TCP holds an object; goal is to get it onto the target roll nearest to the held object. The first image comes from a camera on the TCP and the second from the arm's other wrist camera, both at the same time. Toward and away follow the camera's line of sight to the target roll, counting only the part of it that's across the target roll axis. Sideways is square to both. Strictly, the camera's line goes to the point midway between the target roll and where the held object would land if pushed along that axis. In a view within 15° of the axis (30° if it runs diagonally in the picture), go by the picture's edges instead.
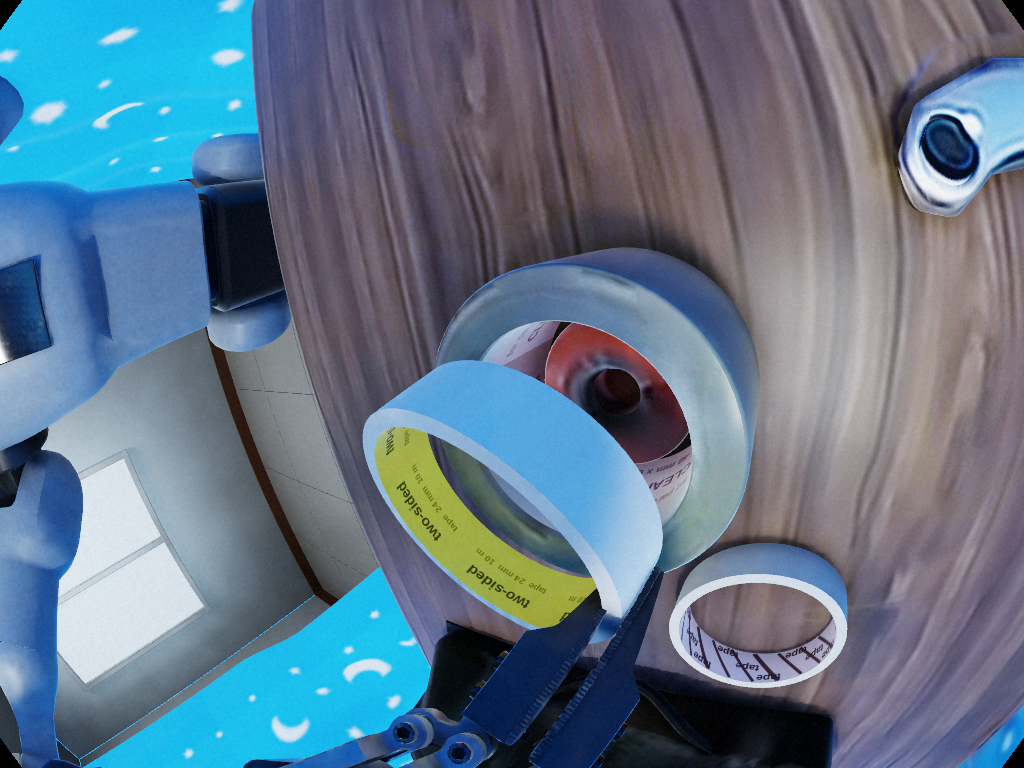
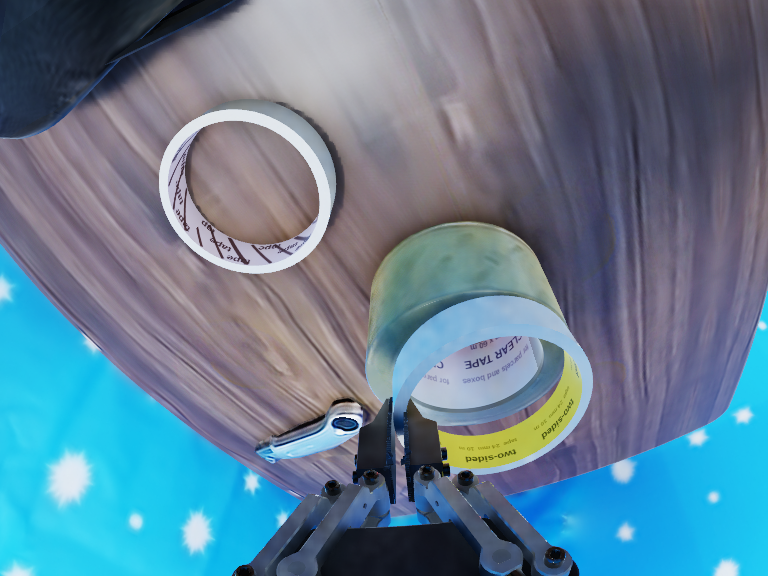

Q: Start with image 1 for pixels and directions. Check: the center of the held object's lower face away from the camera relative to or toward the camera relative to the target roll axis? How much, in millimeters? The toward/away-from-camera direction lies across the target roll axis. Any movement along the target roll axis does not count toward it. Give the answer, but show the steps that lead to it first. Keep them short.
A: Image 1: leading end at (522, 491), target roll at (565, 447)
Image 2: leading end at (486, 379), target roll at (471, 372)
Let g be the gap along the axis, d the offset away from image 1's camera, and s the offset to the right in image 1
s ≈ 0.1 mm
In image 1 it looks 19.6 mm out along the axis: 0.64 g + 0.77 d = 19.6
In image 2 it looks 4.6 mm out along the axis: 0.79 g - 0.51 d - 0.33 s = 4.6
Solving: g = 14.5 mm, d = 13.4 mm
So: 13.4 mm away

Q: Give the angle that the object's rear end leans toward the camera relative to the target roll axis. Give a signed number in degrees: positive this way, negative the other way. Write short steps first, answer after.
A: If it were straight, the object would be seen about 48° from end-on
It's seen about 61° from end-on
Its rear end leans 61 - 48 = 13° away from the camera, so its leading end points toward the camera
So: -13
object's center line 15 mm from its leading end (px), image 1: (493, 524)
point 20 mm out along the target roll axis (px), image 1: (534, 479)
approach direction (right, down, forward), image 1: [0.54, -0.34, 0.77]
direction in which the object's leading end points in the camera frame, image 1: [0.59, -0.51, 0.62]
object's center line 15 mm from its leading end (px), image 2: (493, 399)
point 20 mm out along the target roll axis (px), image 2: (475, 403)
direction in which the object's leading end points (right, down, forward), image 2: [0.00, -0.44, 0.90]
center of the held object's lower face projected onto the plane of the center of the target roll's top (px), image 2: (482, 357)
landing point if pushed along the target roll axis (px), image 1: (544, 469)

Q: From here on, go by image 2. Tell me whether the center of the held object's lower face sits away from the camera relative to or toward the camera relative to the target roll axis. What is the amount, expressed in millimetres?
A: 11.1 mm toward

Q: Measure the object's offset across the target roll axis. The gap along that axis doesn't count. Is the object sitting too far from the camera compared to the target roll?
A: No
